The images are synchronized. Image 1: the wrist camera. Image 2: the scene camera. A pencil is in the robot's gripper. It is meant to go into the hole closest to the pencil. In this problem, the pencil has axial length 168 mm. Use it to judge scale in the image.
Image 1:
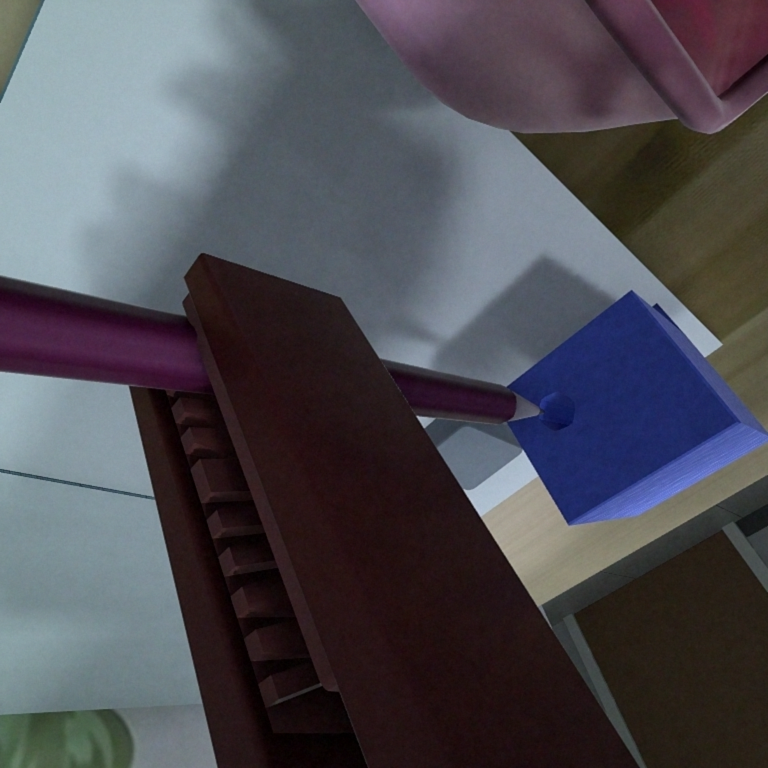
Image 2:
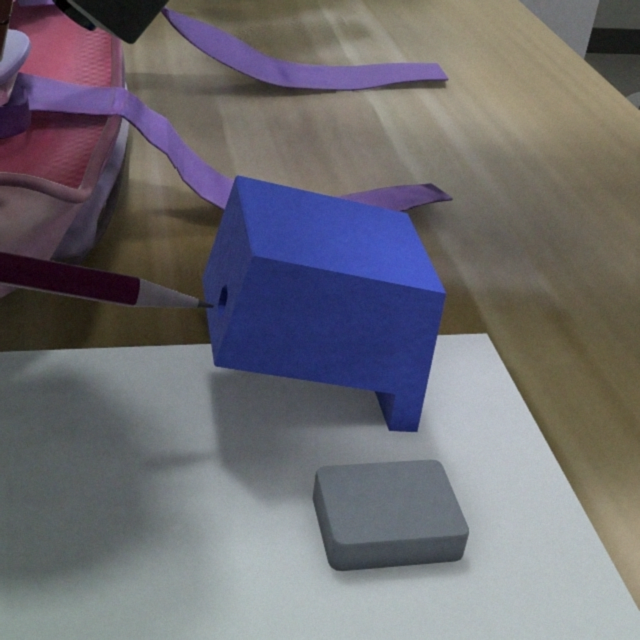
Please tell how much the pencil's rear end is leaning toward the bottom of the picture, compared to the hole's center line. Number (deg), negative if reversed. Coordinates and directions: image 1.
1
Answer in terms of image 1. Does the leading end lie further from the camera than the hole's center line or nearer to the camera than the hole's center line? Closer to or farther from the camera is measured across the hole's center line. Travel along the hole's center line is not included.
further
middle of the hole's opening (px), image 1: (556, 411)
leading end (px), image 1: (543, 411)
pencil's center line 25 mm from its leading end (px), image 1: (491, 403)
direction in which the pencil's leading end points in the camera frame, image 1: [0.63, 0.11, 0.77]
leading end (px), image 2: (213, 306)
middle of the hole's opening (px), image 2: (222, 300)
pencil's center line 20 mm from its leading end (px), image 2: (140, 293)
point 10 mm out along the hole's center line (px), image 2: (186, 294)
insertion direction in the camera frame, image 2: [0.93, 0.16, 0.34]
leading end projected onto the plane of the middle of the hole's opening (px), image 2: (222, 308)
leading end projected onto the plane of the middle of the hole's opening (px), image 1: (547, 412)
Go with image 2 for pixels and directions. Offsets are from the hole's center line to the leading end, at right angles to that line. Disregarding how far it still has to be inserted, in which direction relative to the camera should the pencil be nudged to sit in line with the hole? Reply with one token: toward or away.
away
